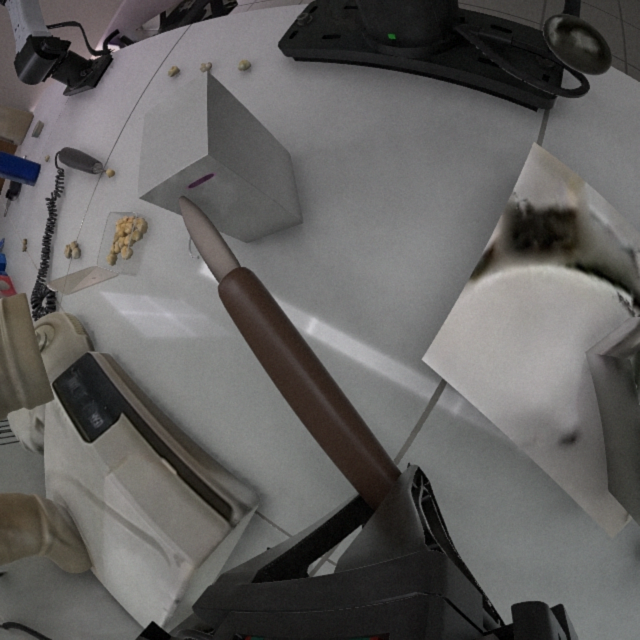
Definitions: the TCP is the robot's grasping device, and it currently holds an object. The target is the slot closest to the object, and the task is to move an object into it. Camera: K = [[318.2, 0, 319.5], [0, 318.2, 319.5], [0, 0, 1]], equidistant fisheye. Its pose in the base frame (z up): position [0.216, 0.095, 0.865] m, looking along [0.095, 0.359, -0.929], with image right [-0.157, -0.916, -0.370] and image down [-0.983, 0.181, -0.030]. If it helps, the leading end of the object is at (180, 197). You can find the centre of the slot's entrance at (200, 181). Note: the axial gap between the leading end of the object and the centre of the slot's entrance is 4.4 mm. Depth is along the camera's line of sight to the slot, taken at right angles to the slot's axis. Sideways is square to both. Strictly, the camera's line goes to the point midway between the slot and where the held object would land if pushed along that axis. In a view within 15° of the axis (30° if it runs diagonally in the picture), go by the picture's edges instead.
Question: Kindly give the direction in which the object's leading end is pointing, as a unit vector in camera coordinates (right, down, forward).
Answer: [-0.58, -0.81, 0.04]
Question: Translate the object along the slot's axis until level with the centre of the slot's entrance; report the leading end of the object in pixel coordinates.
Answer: (180, 188)
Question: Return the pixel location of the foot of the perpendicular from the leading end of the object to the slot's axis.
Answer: (201, 189)
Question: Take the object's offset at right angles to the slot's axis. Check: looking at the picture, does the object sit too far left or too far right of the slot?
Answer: Too far left
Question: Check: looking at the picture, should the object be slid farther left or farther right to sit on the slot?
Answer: Farther right
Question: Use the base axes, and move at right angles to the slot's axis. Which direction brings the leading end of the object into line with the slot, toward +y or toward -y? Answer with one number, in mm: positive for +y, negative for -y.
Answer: -9.6
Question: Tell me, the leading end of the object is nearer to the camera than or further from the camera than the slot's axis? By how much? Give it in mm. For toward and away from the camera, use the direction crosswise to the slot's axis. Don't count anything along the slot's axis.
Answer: 4.5 mm further
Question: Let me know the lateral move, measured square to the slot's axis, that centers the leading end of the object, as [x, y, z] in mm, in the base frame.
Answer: [0.3, -9.6, -2.6]
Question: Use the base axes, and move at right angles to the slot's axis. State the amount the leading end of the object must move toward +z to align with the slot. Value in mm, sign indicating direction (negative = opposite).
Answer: -2.6
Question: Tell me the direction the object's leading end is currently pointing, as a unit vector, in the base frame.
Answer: [0.90, 0.40, 0.20]
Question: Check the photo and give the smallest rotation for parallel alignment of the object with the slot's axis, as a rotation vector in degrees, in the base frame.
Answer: [0, 12, -22]
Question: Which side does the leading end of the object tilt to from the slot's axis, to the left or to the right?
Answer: Left
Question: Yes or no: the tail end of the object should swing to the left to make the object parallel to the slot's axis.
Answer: Yes
